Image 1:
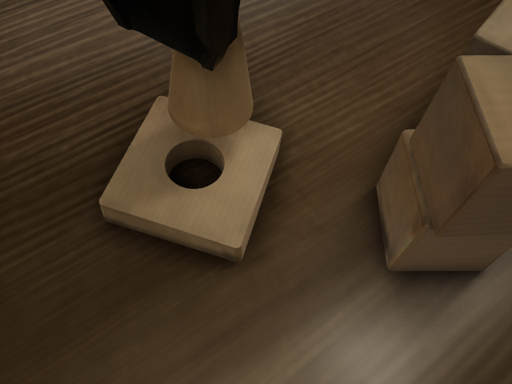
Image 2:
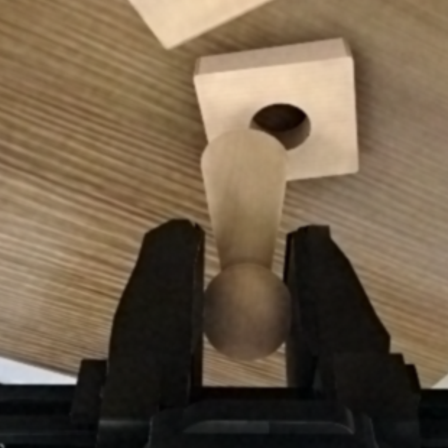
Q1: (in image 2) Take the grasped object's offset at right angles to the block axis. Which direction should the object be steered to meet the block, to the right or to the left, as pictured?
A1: It should be steered to the right.

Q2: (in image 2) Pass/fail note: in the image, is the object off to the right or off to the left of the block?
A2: Off to the left
